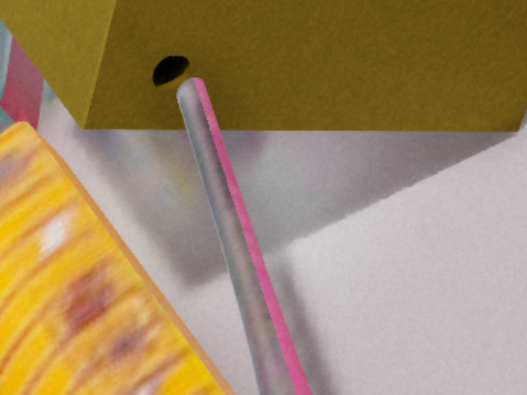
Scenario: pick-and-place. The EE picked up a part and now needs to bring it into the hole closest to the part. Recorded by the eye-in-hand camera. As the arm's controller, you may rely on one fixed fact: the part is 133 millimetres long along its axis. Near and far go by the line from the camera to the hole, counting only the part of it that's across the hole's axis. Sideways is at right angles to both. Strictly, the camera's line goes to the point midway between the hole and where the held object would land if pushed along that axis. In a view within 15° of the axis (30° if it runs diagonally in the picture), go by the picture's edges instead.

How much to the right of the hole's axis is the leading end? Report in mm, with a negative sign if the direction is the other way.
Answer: 0
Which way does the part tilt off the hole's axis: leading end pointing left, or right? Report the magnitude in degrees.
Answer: 12.9° right
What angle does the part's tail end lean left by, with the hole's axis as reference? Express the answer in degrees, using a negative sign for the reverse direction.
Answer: 12.9
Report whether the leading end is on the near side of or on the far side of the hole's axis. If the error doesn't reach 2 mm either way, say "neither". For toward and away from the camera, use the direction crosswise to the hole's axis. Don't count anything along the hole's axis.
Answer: neither
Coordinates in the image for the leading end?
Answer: x=190, y=89
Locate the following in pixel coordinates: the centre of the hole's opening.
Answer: x=171, y=72
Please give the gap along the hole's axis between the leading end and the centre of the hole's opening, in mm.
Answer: 5
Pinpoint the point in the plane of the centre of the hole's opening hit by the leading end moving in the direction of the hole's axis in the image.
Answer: x=173, y=70
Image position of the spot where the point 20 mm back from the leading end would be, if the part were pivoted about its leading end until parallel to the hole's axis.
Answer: x=265, y=175
